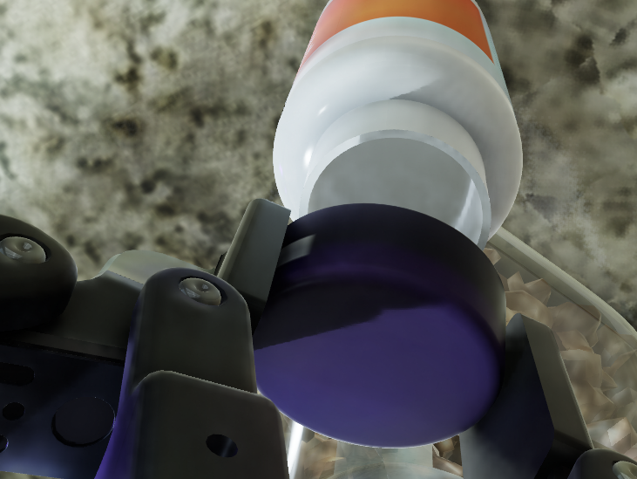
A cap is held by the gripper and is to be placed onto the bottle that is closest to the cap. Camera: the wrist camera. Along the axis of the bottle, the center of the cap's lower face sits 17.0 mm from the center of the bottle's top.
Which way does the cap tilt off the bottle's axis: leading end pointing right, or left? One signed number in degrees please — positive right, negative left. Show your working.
Leading end at (380, 295)
10 mm back along its center line: (371, 344)
If it were straight, that would be at (378, 332)
The difference has a component of 6.0 px left
At about 6.63 px/mm, that's 6.0 / 6.63 = 0.9 mm
Its tail end leans asin(0.9 / 10) = 5° that way, so its leading end points right
Final answer: +5
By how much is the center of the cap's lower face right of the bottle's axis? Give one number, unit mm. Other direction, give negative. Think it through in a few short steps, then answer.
Leading end at (380, 295), bottle at (394, 218)
Gap along the axis ≈ 17.0 mm
Pushed straight on, it lands at (384, 242)
Its miss has a component of 8.7 px left
Scale that way ≈ 5.62 px/mm
Offset = 8.7 / 5.62 = 1.5 mm
Final answer: -1.5
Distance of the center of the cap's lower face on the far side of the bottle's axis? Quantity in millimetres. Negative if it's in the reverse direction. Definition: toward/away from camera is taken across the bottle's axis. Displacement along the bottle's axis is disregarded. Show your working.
Leading end at (380, 295), bottle at (394, 218)
Gap along the axis ≈ 17.0 mm
Pushed straight on, it lands at (384, 242)
Its miss has a component of 24.7 px farther from the camera
Scale that way ≈ 5.0 px/mm
Offset = 24.7 / 5.0 = 4.9 mm
Final answer: +4.9
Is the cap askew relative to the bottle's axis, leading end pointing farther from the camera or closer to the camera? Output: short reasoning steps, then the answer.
If it were straight, the cap would be seen about 33° from end-on
It's seen about 48° from end-on
Its tail end leans 48 - 33 = 15° farther from the camera, so its leading end points closer to the camera
Final answer: closer
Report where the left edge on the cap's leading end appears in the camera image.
(259, 278)
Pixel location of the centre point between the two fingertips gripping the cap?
(377, 311)
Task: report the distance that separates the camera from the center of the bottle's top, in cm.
15.8 cm
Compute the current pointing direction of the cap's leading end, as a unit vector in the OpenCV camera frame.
[0.15, -0.56, 0.82]
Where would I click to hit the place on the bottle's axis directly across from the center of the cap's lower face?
(392, 269)
